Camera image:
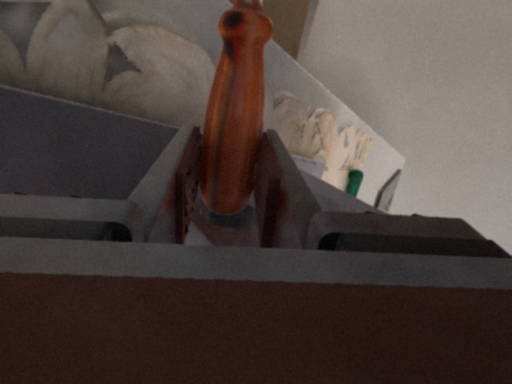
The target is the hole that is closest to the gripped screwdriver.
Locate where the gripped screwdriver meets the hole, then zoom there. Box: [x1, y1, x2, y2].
[60, 40, 330, 310]
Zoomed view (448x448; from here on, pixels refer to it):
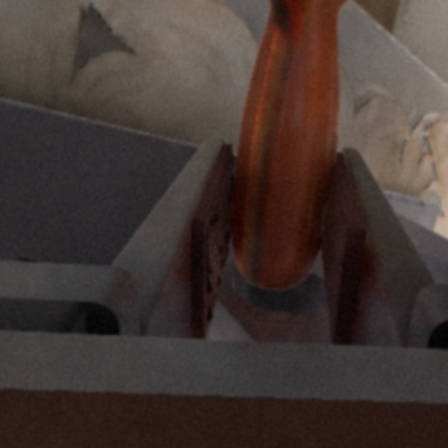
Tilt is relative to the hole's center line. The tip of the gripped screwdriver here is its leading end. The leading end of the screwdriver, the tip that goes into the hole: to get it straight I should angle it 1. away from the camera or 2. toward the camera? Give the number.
2
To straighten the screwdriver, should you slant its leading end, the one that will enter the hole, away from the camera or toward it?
toward
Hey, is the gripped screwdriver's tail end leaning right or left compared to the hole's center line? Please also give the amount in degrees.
1° left
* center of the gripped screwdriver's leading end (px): (271, 282)
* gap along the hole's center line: 2 mm
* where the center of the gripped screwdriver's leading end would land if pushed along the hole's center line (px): (270, 289)
